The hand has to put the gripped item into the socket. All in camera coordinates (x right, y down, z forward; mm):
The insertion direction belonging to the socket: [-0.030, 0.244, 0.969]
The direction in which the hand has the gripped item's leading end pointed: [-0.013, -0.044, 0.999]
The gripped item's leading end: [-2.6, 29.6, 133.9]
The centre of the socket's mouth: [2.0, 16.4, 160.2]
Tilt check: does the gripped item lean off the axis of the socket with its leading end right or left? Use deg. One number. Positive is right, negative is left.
1
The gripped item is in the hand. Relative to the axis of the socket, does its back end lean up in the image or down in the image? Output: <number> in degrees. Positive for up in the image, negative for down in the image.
-17
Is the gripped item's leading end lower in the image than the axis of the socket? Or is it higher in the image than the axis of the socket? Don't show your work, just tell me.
Lower
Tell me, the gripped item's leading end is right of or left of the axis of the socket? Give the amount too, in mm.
Left, 5.3 mm
